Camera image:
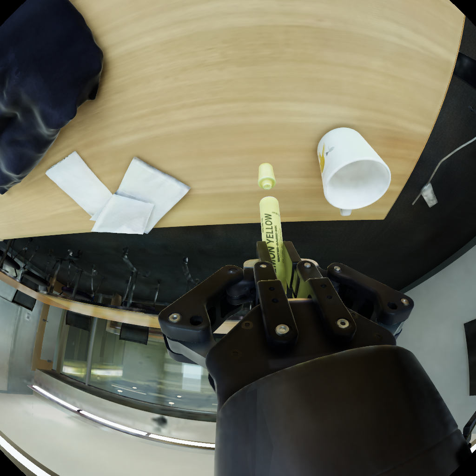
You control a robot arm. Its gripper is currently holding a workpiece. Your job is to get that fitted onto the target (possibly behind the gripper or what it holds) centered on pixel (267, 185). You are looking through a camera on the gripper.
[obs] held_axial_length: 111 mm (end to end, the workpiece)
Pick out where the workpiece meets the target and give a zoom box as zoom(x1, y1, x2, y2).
zoom(220, 170, 320, 270)
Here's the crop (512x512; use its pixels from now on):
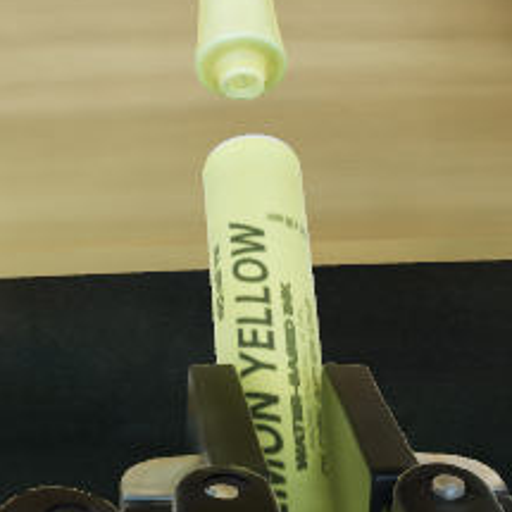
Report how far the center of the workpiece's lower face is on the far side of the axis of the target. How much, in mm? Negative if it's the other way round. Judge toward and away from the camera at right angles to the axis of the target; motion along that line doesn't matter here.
2.4
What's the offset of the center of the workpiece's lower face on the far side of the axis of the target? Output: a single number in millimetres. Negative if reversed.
2.4
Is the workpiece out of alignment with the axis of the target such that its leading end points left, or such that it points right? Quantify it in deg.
1.3° left
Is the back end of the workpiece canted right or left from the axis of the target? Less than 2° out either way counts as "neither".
neither
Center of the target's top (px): [242, 80]
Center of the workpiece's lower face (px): [251, 165]
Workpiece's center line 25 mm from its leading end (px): [261, 270]
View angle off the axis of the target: 44.8°
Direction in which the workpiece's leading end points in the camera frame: [0.01, -0.84, 0.55]
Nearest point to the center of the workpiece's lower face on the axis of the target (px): [248, 157]
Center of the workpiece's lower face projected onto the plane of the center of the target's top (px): [245, 88]
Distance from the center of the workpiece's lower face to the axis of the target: 2.5 mm
